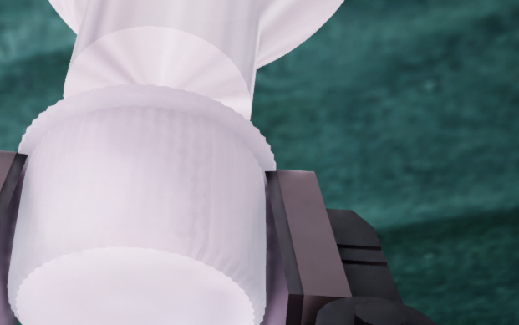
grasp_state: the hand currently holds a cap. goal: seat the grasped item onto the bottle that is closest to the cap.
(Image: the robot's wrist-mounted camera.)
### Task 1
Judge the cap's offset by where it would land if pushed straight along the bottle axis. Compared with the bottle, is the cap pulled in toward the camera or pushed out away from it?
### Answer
Pushed out
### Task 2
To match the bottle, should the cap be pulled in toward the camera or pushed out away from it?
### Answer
Pulled in
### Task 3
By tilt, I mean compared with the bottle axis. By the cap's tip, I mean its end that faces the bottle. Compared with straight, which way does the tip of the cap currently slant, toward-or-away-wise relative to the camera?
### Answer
Toward the camera
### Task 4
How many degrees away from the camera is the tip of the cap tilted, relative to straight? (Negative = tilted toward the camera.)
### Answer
-11.2°
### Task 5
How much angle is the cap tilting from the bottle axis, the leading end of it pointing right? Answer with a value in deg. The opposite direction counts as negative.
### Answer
-4.6
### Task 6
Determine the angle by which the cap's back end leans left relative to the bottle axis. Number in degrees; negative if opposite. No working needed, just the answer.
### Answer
-4.6
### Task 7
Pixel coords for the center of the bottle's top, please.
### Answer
x=156, y=106
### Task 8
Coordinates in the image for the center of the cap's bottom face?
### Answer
x=146, y=169
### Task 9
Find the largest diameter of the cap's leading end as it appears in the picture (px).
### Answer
258 px
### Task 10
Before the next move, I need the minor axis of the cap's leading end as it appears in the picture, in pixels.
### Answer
159 px
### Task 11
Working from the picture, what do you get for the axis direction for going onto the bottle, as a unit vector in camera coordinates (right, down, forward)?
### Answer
[0.12, -0.56, 0.82]
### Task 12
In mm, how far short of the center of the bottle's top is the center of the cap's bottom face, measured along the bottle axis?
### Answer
8 mm
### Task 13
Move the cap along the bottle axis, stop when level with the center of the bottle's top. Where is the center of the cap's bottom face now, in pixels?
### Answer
x=153, y=132
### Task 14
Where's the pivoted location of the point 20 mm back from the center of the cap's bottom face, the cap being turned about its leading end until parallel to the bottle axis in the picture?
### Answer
x=126, y=278
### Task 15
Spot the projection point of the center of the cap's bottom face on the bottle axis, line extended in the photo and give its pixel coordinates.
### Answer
x=149, y=143
